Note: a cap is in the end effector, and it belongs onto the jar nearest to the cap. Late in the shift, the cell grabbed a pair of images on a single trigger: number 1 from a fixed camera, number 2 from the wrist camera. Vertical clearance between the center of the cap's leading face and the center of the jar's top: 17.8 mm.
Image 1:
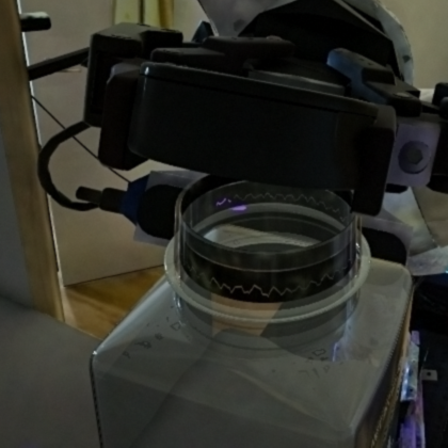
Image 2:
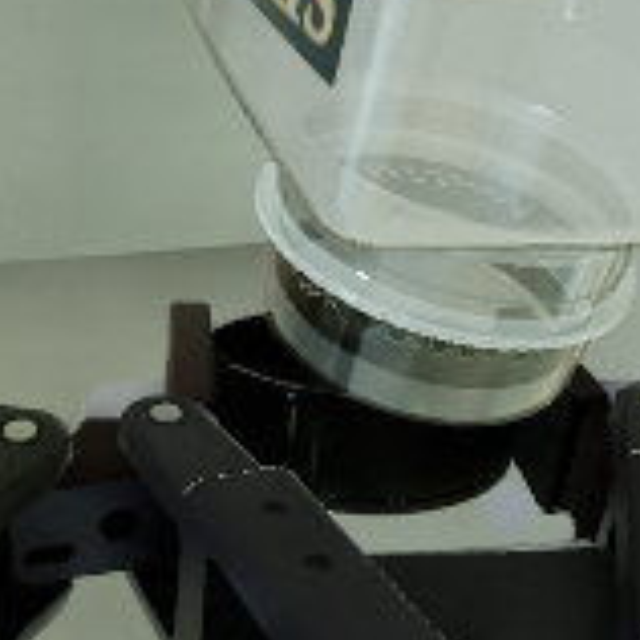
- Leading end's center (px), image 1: (249, 165)
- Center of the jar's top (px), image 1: (270, 201)
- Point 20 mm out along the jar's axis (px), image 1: (270, 132)
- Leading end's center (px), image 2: (365, 346)
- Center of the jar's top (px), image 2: (420, 314)
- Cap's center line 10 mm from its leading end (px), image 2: (360, 400)
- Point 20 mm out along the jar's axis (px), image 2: (386, 413)
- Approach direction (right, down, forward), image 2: [0.15, -0.89, -0.43]
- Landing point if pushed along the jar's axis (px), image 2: (391, 260)
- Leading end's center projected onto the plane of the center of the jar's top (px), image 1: (249, 230)
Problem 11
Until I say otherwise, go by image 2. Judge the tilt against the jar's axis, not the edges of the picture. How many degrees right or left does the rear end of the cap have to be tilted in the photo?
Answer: 12° left.
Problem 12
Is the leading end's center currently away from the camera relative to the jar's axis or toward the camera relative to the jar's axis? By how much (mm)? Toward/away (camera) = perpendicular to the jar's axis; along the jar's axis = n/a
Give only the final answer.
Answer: 12.9 mm away
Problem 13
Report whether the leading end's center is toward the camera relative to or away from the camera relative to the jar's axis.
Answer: Away
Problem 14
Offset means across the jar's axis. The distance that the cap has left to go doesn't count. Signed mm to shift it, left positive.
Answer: -6.9 mm
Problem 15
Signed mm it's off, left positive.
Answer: 6.9 mm
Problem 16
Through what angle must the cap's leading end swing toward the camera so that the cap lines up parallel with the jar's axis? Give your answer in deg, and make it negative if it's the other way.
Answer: 19
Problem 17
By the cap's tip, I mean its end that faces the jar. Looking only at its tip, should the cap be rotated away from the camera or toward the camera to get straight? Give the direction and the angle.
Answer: Toward the camera, 19°
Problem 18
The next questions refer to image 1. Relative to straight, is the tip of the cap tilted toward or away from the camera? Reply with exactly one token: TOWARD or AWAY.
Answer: TOWARD
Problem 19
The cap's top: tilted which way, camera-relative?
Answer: Away from the camera.
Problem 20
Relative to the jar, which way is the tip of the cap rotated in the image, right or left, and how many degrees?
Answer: Left, 10 degrees
